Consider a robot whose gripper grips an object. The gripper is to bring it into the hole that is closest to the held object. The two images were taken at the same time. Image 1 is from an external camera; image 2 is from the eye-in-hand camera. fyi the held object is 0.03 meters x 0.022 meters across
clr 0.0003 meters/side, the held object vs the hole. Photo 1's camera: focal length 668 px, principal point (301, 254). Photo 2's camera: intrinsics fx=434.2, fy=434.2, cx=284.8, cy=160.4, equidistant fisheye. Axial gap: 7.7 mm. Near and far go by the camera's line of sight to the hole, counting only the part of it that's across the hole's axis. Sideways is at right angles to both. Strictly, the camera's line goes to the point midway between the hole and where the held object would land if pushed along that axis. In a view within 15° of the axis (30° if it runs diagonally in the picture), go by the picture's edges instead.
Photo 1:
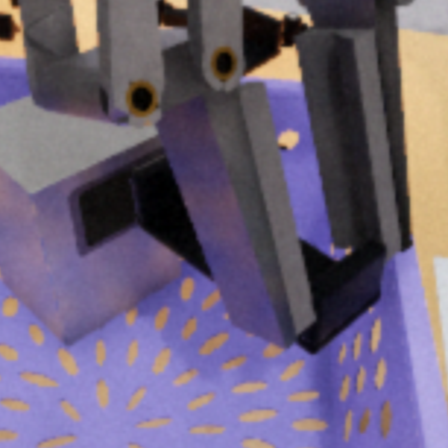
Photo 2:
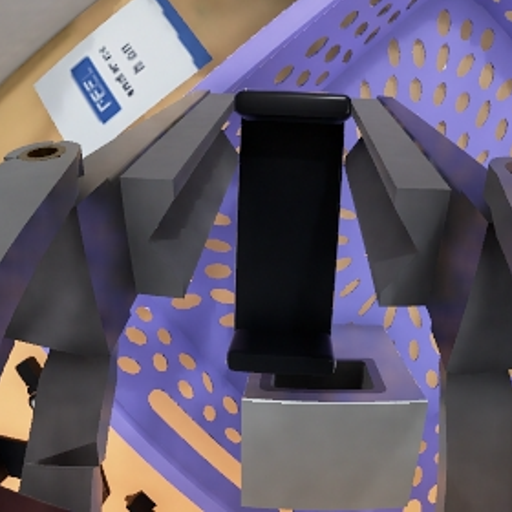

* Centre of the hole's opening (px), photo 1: (123, 201)
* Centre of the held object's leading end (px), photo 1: (169, 179)
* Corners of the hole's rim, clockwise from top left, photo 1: (77, 194), (159, 154), (162, 206), (87, 248)
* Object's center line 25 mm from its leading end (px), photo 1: (222, 215)
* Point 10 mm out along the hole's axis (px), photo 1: (143, 217)
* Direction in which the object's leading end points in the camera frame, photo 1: [-0.73, -0.48, 0.48]
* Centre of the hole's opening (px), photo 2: (321, 373)
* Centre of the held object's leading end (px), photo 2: (281, 359)
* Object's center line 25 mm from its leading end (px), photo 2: (285, 280)
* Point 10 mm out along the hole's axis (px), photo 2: (323, 345)
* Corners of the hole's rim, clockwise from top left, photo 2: (274, 358), (364, 360), (375, 389), (270, 387)
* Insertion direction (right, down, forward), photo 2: [-0.04, 1.00, -0.05]
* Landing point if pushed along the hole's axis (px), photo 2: (280, 381)
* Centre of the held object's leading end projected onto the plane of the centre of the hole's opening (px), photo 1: (154, 168)
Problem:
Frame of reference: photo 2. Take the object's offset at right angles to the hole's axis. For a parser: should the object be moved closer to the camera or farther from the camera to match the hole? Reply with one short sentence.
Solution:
It should be moved farther from the camera.
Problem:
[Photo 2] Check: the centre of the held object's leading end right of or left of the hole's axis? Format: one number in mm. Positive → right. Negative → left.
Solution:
-13
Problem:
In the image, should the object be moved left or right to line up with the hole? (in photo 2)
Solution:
Right
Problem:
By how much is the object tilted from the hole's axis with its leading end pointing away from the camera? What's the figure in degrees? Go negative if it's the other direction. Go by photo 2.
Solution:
5
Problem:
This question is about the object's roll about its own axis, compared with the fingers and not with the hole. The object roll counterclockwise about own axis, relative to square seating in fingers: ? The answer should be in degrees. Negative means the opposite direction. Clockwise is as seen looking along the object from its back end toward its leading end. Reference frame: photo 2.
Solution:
1
